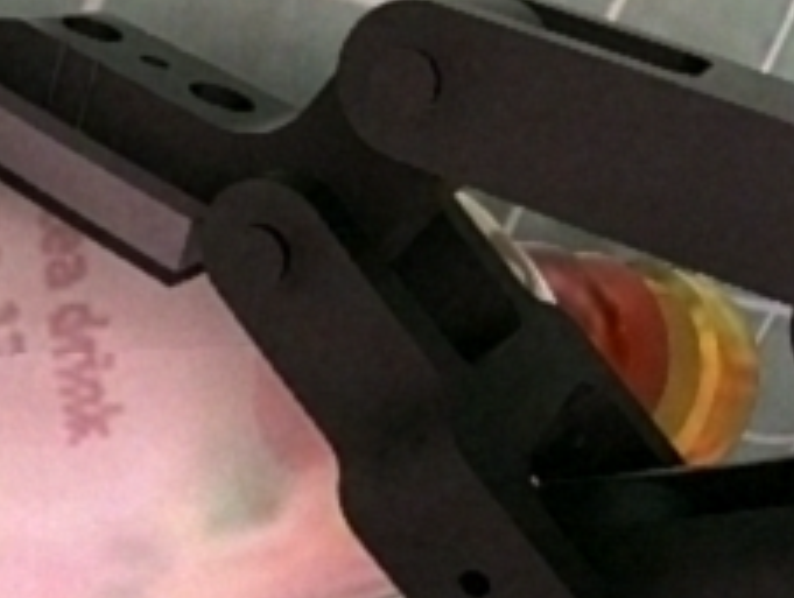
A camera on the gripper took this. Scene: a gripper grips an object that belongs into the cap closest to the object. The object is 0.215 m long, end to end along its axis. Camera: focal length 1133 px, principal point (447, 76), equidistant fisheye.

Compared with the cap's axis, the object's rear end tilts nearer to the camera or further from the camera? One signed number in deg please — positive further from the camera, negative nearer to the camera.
-5
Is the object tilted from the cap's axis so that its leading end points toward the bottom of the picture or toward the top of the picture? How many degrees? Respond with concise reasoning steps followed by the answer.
Leading end at (588, 351)
50 mm back along its center line: (364, 378)
If it were straight, that would be at (358, 299)
The difference has a component of 74.5 px toward the bottom of the picture
At about 7.01 px/mm, that's 74.5 / 7.01 = 10.6 mm
Its rear end leans asin(10.6 / 50) = 12° that way, so its leading end points toward the top of the picture
Answer: Up, 12°
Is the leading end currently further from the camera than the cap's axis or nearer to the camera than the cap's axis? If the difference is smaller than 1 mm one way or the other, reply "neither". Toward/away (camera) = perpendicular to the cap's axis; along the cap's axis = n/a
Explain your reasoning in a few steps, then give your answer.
Leading end at (588, 351), cap at (621, 373)
Gap along the axis ≈ 13.4 mm
Pushed straight in, it lands at (636, 361)
Its miss has a component of 12.2 px nearer to the camera
Scale that way ≈ 4.23 px/mm
Offset = 12.2 / 4.23 = 2.9 mm
Answer: Nearer
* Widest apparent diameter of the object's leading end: 198 px
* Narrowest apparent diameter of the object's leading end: 157 px
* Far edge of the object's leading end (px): (513, 338)
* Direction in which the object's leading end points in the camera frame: [0.71, 0.10, 0.69]
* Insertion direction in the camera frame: [0.74, 0.31, 0.60]
